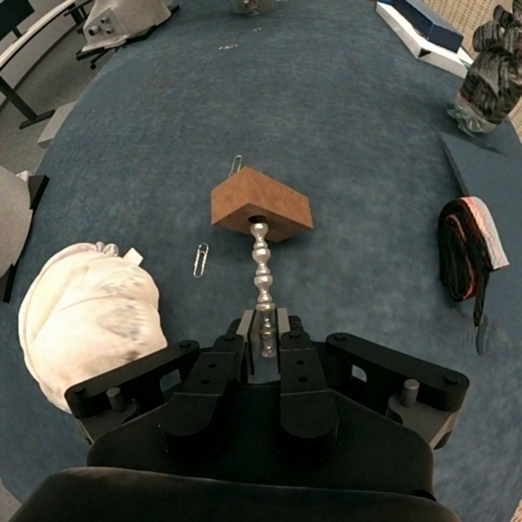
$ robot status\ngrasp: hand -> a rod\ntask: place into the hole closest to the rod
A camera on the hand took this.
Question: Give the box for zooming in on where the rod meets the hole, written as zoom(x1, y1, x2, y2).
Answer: zoom(210, 180, 310, 280)
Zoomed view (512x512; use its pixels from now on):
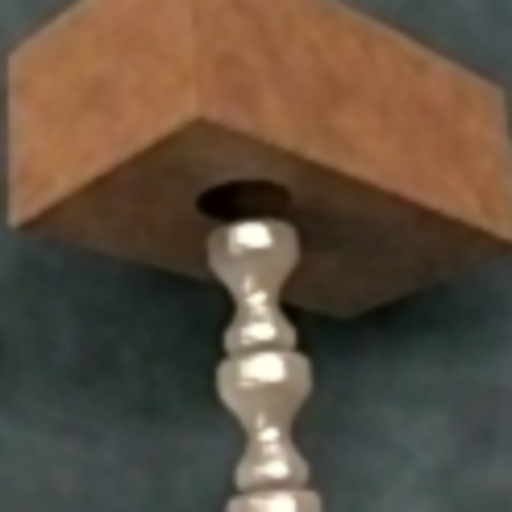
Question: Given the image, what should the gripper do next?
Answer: Tilt the rod's rear end 5° closer to the camera, pivoting on its leading end. Move the rod 0.6 mm left and 3.9 mm closer to the camera. Then push it straight in.
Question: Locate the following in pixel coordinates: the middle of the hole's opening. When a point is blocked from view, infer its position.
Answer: [243, 200]
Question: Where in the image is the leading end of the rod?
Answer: [251, 231]
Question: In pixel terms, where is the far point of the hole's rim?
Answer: [245, 220]
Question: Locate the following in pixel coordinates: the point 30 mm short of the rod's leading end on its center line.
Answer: [271, 477]
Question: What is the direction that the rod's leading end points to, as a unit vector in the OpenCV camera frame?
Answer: [-0.08, -0.98, 0.18]
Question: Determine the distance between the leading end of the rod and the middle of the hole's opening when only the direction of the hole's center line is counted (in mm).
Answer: 2.3 mm
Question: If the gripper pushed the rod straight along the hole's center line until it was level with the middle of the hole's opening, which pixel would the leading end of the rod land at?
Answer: [249, 213]
